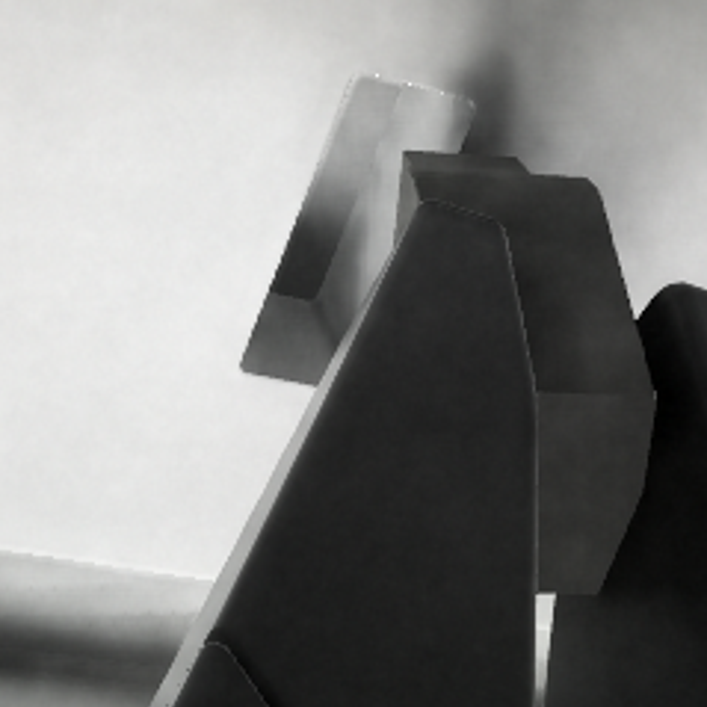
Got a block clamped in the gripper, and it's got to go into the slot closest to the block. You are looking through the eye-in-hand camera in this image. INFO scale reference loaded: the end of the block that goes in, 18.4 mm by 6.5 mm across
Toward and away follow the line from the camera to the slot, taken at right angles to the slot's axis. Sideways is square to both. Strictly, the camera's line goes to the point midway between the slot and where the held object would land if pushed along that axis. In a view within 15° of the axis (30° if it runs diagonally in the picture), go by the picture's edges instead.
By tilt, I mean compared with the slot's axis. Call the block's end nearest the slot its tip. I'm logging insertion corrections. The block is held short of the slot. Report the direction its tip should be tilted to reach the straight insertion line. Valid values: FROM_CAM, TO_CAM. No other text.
TO_CAM
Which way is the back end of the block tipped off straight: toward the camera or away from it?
The back end is tipped toward the camera.
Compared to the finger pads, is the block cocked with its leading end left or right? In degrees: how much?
0 degrees
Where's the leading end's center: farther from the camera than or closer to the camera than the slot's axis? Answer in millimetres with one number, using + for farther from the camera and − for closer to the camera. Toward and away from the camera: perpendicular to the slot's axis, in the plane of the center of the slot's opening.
5.0
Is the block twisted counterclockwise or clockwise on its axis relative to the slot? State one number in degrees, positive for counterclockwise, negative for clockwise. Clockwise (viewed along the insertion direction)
13
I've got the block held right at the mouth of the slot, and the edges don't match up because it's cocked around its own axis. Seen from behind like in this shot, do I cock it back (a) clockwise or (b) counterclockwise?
a
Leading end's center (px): [443, 311]
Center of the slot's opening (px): [355, 241]
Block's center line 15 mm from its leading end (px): [495, 406]
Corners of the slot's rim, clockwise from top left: [356, 70], [480, 104], [355, 394], [237, 371]
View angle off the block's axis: 21 degrees
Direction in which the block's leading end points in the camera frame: [-0.14, -0.33, 0.93]
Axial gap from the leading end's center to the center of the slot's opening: 3.0 mm
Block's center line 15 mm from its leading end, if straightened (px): [524, 462]
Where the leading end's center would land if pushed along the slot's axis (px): [428, 285]
